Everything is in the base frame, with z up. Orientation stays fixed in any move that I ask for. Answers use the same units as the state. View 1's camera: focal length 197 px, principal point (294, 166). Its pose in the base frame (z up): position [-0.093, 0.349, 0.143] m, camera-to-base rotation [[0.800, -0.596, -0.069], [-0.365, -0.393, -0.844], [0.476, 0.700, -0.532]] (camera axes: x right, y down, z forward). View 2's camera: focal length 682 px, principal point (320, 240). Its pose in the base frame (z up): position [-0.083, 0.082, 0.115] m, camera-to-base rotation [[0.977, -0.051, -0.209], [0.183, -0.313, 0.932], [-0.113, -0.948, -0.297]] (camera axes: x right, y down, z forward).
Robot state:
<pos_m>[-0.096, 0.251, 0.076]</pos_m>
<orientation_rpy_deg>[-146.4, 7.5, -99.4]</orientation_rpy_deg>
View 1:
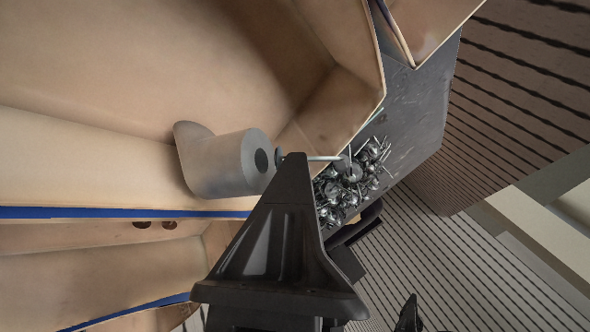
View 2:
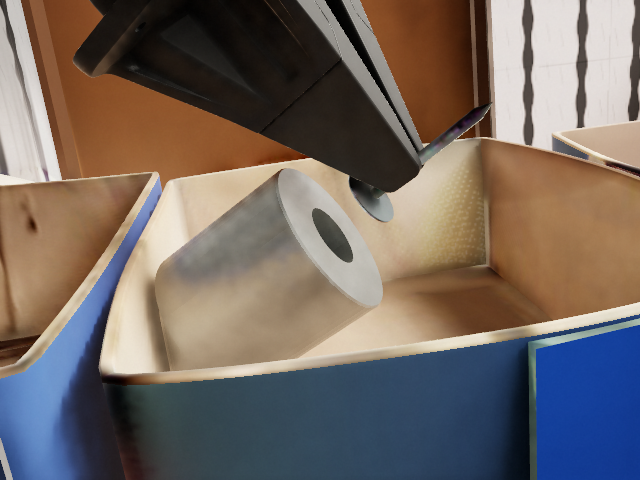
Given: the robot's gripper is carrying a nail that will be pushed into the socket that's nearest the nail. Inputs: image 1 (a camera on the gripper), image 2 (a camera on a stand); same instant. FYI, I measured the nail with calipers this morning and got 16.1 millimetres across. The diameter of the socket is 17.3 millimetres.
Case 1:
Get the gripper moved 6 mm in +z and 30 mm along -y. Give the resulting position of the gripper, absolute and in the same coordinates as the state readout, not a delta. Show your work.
Now at [-0.096, 0.251, 0.076]
Move by [0.000, -0.030, 0.006]
x: -0.096 + 0.000 = -0.096
y: 0.251 - 0.030 = 0.221
z: 0.076 + 0.006 = 0.082
Final answer: [-0.096, 0.221, 0.082]

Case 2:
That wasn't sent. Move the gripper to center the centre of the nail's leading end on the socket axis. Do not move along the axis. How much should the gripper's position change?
[0.001, -0.003, -0.002]
